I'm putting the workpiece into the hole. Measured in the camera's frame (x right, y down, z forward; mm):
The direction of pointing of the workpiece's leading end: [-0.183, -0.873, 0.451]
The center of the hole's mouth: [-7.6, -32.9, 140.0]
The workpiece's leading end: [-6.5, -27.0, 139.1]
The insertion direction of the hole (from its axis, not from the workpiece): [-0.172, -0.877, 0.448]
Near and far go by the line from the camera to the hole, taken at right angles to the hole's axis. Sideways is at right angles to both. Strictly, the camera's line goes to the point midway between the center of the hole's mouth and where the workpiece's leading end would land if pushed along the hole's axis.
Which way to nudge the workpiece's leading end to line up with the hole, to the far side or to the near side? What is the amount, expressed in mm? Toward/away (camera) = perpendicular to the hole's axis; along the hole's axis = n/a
near side, 1.8 mm
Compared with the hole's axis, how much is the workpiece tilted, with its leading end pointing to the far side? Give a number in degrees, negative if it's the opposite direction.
0
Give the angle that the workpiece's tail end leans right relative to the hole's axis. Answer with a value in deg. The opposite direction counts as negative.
+1
